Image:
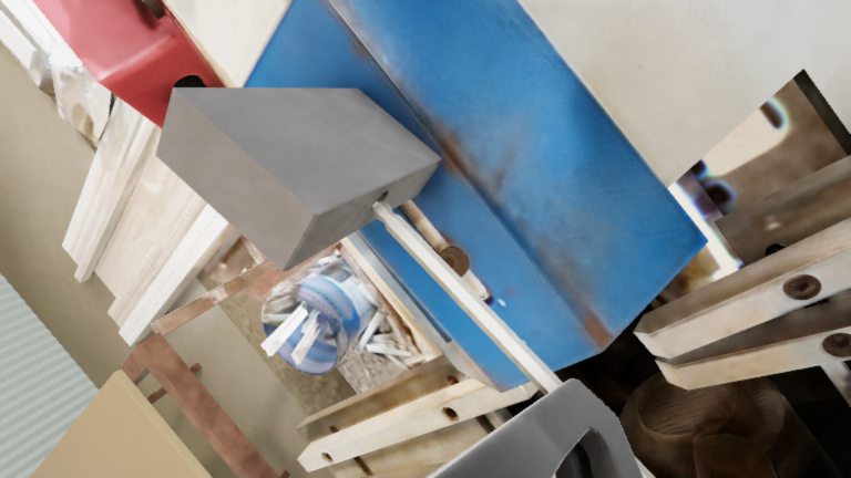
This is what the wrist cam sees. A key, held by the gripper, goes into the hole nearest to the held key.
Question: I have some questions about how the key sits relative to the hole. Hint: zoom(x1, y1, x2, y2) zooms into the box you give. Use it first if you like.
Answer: zoom(320, 150, 470, 300)
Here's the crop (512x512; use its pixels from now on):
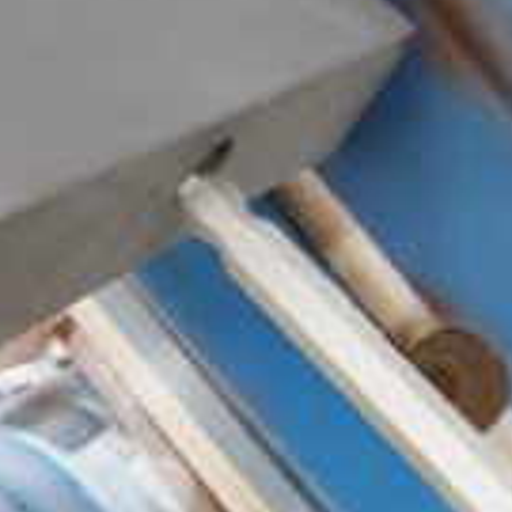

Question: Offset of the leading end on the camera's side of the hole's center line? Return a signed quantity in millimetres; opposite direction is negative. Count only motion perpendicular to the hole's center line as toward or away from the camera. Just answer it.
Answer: 3

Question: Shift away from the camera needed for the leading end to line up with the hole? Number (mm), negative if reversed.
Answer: 3

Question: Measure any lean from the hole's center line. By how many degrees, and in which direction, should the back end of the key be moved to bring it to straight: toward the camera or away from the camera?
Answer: 7°, away from the camera

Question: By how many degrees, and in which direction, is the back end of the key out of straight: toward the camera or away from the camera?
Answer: 7°, toward the camera

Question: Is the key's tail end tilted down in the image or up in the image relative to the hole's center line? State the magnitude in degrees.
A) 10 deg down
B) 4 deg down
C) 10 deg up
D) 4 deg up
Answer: B

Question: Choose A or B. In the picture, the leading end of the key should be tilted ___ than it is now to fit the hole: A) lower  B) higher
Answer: A

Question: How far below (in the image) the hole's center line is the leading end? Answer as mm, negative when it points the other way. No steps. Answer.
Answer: 2

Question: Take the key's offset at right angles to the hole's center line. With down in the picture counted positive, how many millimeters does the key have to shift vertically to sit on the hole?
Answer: -2 mm

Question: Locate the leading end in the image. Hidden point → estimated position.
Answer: (190, 185)

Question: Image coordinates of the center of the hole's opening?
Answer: (206, 169)

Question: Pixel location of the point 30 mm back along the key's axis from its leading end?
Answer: (437, 440)

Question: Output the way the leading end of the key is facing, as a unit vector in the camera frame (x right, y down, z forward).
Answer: [-0.68, -0.70, 0.21]

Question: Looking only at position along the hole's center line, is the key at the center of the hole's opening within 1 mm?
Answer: Yes

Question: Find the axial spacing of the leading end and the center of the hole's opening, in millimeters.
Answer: 1 mm

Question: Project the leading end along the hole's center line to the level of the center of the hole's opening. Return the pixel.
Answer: (185, 181)
